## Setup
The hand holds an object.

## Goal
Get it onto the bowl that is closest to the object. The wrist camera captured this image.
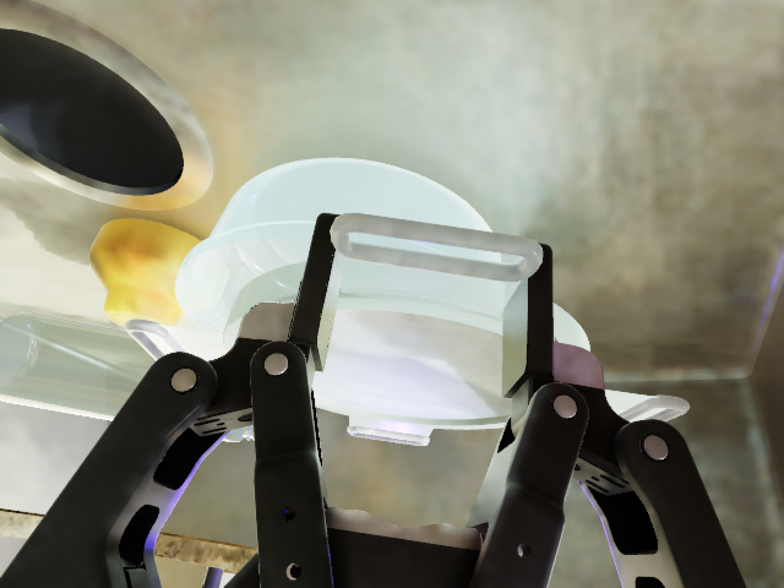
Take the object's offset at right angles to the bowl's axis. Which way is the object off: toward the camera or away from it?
Away from the camera, 5.0 mm.
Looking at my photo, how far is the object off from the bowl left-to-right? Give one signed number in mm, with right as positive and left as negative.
+26.1 mm
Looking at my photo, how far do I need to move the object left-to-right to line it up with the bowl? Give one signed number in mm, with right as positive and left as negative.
-26.1 mm
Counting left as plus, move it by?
26.1 mm
